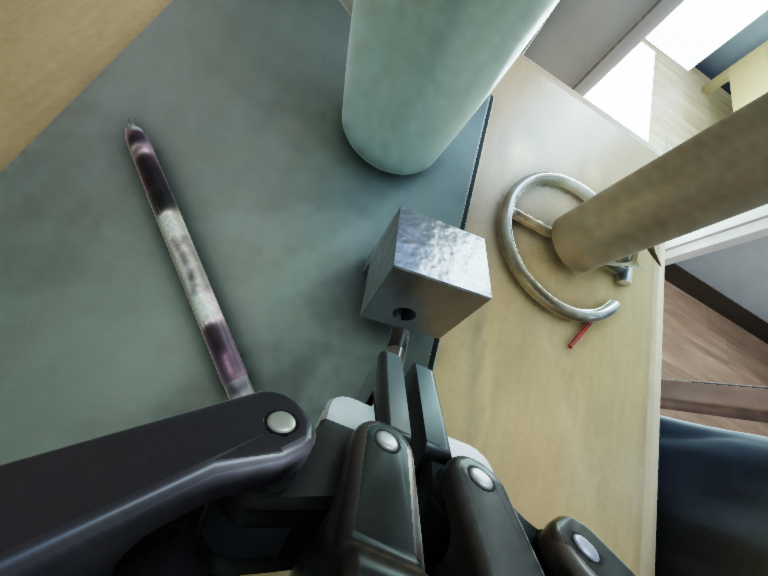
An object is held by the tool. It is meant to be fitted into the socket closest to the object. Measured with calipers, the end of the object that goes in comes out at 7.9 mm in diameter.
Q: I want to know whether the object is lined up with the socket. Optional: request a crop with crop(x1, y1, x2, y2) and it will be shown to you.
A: crop(340, 270, 440, 370)
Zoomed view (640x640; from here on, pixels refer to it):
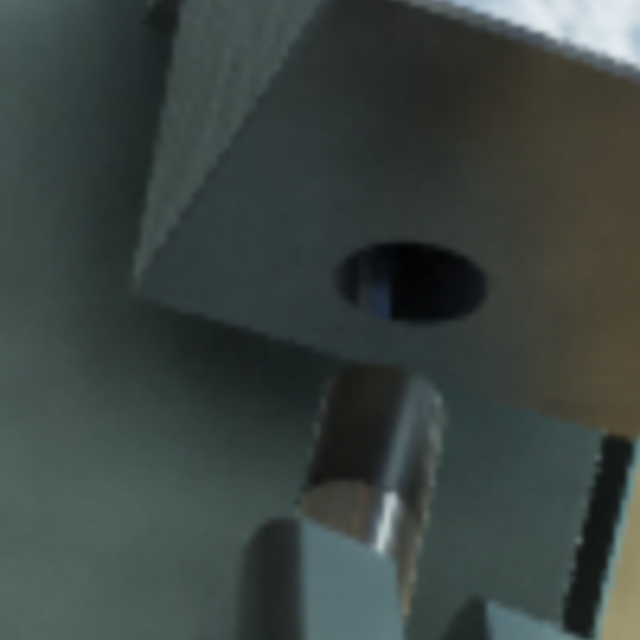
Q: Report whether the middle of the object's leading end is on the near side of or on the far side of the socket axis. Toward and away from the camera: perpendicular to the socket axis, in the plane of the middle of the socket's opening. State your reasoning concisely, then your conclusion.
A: Leading end at [386, 394], socket at [411, 284]
Gap along the axis ≈ 9.3 mm
Pushed straight in, it lands at [396, 271]
Its miss has a component of 11.2 px to the near side
Scale that way ≈ 7.69 px/mm
Offset = 11.2 / 7.69 = 1.5 mm
Answer: Near side
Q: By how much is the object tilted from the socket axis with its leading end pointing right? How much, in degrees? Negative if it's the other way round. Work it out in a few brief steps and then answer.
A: Leading end at [386, 394]
10 mm back along its center line: [359, 517]
If it were straight, that would be at [374, 538]
The difference has a component of 16.4 px left
At about 16.35 px/mm, that's 16.4 / 16.35 = 1.0 mm
Its back end leans asin(1.0 / 10) = 6° that way, so its leading end points right
Answer: +6
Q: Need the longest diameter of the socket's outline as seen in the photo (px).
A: 157 px
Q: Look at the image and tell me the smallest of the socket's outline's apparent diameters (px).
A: 81 px
